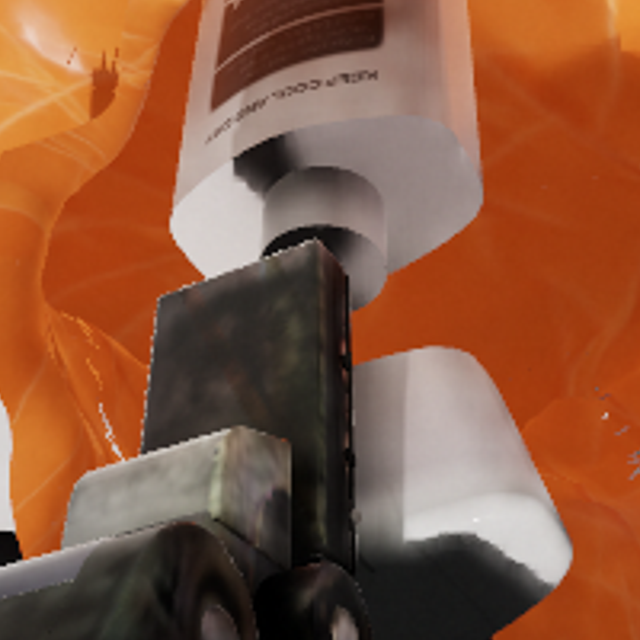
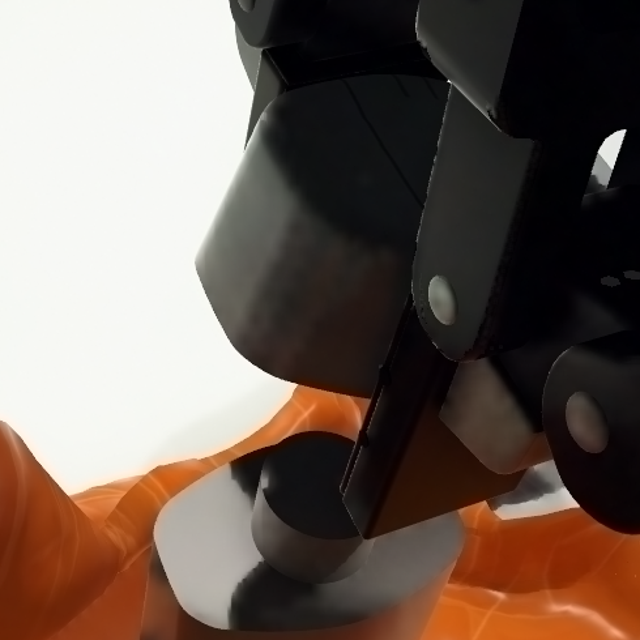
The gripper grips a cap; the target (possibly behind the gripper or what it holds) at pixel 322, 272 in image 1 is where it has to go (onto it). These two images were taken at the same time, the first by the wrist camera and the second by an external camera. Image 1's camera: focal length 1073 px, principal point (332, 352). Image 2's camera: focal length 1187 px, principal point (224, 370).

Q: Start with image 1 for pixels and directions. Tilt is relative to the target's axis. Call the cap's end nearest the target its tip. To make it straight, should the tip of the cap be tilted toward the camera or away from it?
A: The tip should be tilted 4.7° toward the camera.
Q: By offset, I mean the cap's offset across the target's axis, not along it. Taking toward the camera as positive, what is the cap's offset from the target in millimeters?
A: 2 mm
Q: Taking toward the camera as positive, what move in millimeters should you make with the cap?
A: -2 mm
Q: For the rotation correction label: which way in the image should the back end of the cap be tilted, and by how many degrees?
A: Left, 14.2°
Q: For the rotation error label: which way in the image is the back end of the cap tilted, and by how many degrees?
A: Right, 14.2°
